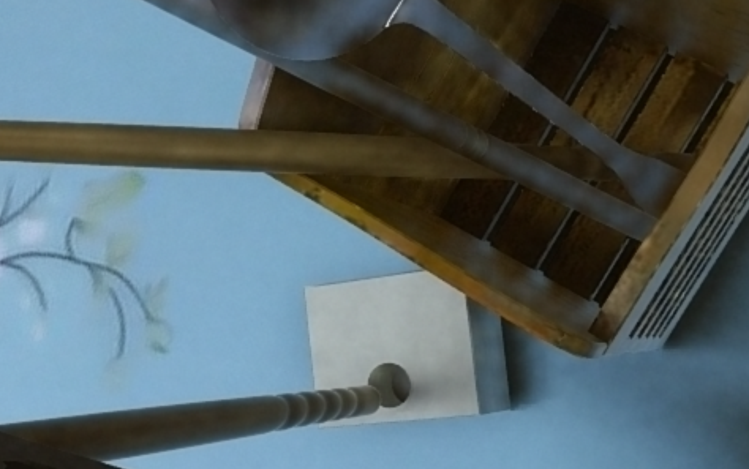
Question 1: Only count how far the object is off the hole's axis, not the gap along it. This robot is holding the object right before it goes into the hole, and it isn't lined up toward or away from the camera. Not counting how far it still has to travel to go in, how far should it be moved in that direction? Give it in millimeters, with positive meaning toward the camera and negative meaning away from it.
+2.0 mm
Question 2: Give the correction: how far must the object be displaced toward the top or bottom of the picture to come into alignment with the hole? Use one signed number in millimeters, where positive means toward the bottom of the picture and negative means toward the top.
-3.4 mm
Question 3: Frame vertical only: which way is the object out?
Toward the bottom
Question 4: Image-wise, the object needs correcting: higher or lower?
Higher
